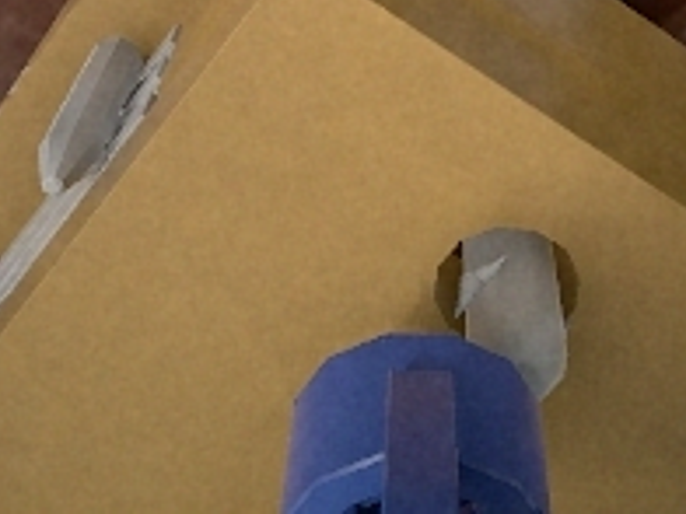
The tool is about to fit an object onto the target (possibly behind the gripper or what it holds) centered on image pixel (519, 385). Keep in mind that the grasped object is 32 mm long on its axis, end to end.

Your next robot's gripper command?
Tilt the object's back end 5.2° nearer to the camera, pivoting on its leading end. Move the object 9.1 mm to the right. Then push it straight on.
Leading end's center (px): [416, 420]
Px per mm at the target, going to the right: 11.2
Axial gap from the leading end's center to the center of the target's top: 3.6 mm
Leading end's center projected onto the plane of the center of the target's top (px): [417, 389]
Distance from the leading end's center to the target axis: 9.1 mm
